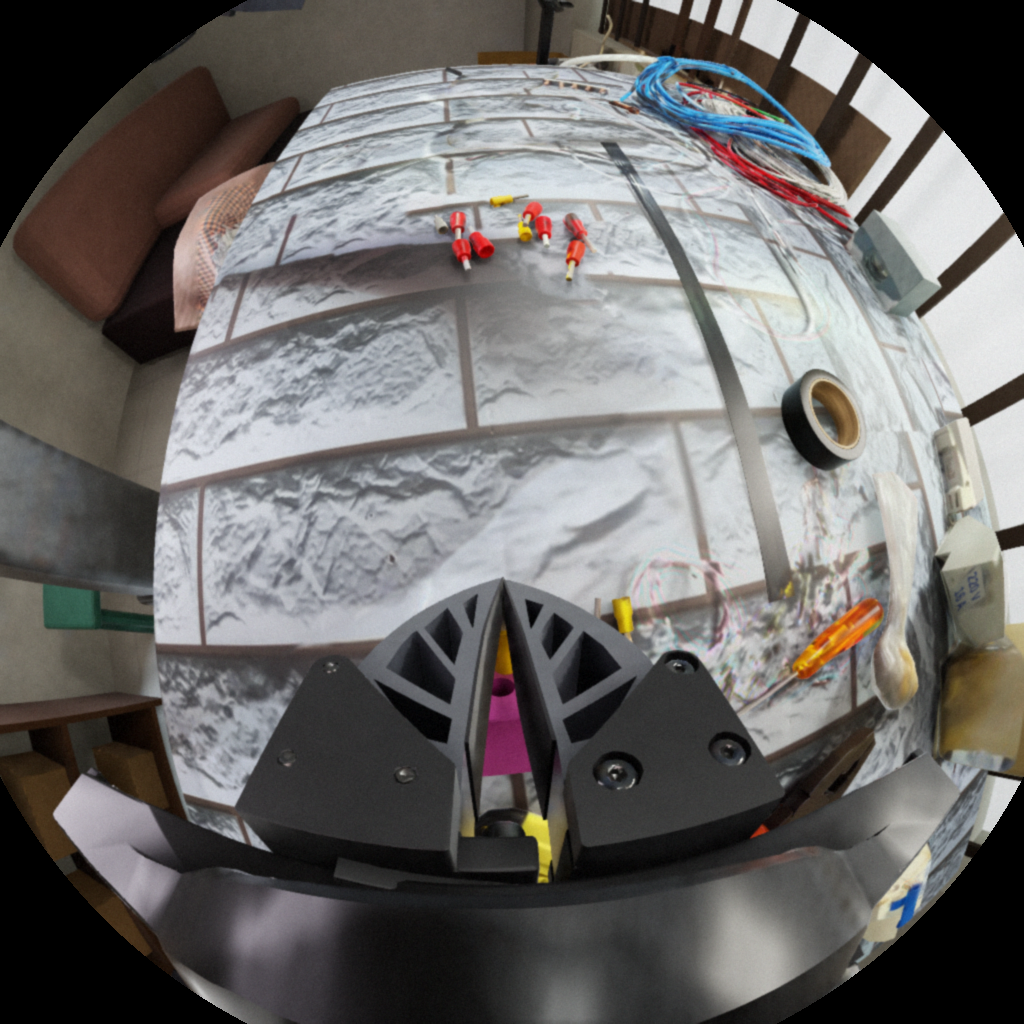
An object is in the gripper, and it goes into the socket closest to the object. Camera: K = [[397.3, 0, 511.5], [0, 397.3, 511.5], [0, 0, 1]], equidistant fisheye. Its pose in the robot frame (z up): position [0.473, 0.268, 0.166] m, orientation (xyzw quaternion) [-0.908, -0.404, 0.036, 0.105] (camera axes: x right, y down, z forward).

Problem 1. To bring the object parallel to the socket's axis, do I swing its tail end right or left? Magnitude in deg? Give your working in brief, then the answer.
Leading end at [505, 667]
20 mm back along its center line: [502, 617]
If it were straight, that would be at [503, 617]
The difference has a component of 0.6 px left
At about 3.29 px/mm, that's 0.6 / 3.29 = 0.2 mm
Its tail end leans asin(0.2 / 20) = 1° that way, so its leading end points right
Final answer: 1° right
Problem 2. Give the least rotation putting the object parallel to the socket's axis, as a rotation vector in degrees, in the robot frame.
[0, 0, 0]
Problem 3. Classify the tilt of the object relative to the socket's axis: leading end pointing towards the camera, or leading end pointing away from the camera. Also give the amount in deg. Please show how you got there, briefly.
If it were straight, the object would be seen about 51° from end-on
It's seen about 51° from end-on
Its tail end leans 51 - 51 = 0°
Final answer: 0°
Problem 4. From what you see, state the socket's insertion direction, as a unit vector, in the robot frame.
[0.67, -0.56, -0.49]
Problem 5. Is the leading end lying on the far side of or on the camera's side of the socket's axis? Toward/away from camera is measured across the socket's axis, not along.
Far side
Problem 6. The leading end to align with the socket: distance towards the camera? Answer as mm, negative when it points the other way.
8.9
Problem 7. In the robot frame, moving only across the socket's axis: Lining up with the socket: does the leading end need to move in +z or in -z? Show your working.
Move right ≈ -2.0 mm, along [0.63, 0.77, -0.01]
Move away from the camera ≈ -8.9 mm, along [-0.39, 0.30, -0.87]
z: -2.0 × -0.01 + -8.9 × -0.87 = 7.8 mm
Final answer: +z
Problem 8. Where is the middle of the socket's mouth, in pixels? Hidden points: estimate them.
[500, 687]
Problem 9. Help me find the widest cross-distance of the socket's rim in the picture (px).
29
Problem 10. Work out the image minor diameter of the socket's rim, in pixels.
19
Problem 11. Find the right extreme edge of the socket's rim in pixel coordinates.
[515, 686]
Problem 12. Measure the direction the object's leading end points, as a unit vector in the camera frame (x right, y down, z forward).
[0.04, 0.96, 0.29]
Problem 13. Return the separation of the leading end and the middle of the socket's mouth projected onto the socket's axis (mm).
0.8
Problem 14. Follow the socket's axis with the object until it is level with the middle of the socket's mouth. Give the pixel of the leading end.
[505, 669]
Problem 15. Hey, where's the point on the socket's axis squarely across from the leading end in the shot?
[500, 685]
